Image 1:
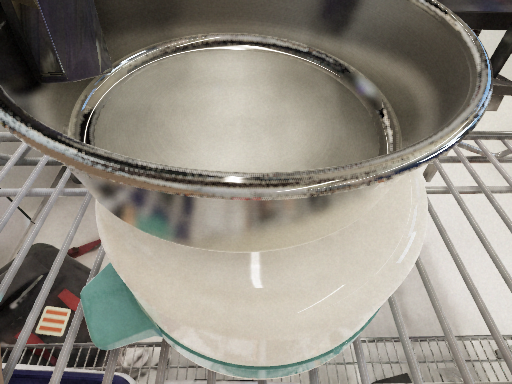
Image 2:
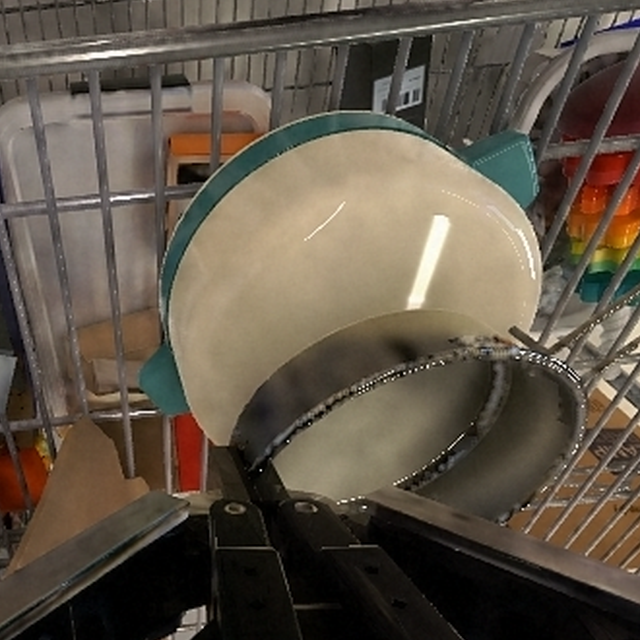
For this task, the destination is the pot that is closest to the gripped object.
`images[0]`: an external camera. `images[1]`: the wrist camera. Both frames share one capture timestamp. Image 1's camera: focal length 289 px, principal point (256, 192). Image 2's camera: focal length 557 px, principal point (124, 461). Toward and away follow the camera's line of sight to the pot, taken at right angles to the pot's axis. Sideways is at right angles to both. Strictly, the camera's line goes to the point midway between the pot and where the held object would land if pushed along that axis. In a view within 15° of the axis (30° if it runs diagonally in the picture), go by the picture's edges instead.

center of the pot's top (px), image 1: (262, 154)
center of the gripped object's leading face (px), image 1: (241, 118)
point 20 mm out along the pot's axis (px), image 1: (265, 106)
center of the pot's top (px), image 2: (362, 369)
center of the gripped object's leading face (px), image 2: (359, 424)
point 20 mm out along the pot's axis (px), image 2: (386, 406)
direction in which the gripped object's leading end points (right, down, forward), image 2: [-0.13, -0.73, 0.67]
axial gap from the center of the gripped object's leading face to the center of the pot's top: 19.9 mm
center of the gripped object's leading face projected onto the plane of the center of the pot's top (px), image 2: (337, 386)
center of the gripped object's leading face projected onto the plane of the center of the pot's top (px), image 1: (242, 167)
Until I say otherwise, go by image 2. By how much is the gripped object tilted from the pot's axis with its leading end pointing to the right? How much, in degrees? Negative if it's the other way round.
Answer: -1
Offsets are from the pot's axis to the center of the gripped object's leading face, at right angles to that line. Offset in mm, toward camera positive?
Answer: -1.3 mm
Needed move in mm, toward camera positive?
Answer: 1.3 mm
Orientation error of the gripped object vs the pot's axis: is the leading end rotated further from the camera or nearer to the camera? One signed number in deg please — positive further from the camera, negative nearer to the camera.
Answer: -3
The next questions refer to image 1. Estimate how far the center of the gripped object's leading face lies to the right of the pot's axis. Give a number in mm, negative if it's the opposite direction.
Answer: -7.1
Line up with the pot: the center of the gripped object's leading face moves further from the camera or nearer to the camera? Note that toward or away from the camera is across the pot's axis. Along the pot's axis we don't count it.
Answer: further
